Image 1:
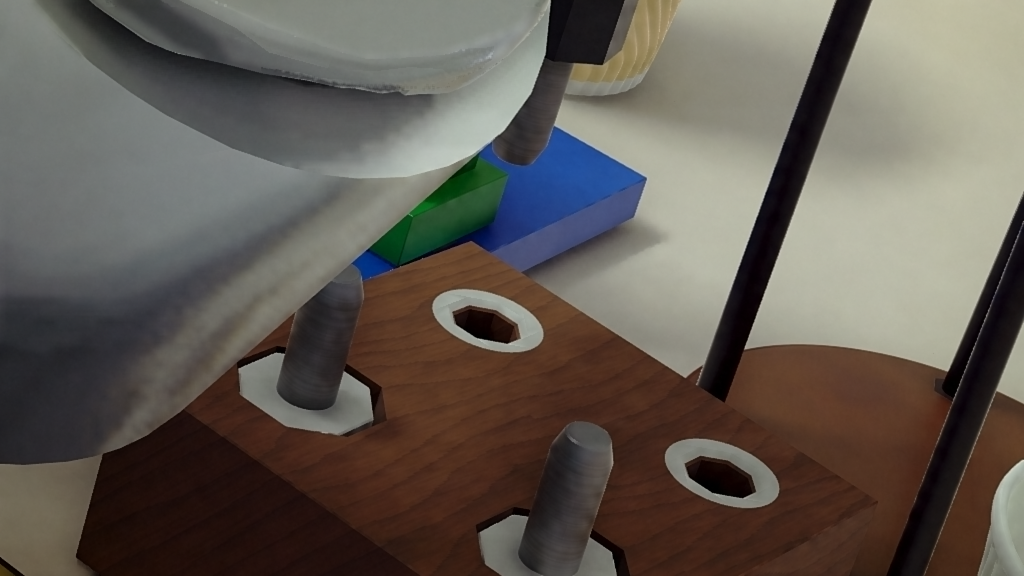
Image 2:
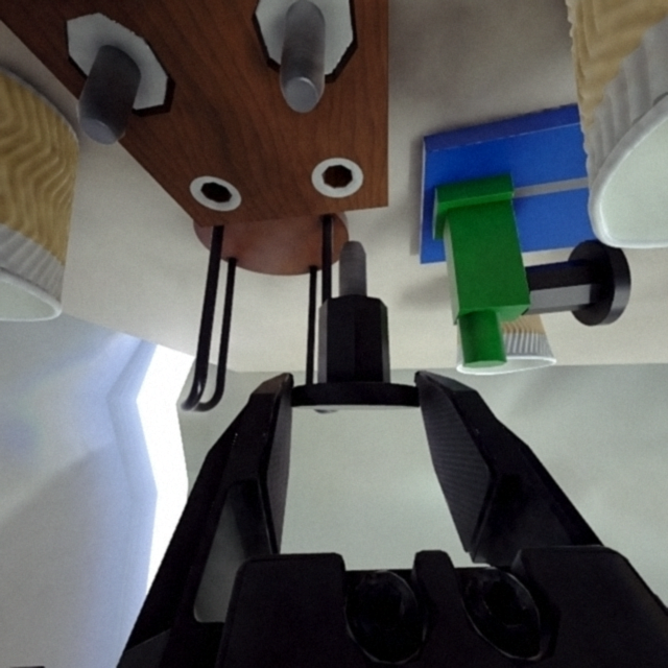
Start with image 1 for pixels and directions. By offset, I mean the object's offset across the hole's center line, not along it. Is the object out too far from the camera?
Yes
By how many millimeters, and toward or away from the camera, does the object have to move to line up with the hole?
3 mm toward the camera.
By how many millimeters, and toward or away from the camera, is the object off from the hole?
3 mm away from the camera.
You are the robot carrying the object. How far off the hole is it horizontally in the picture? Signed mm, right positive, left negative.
-5 mm
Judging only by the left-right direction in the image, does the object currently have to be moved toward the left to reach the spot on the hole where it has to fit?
No
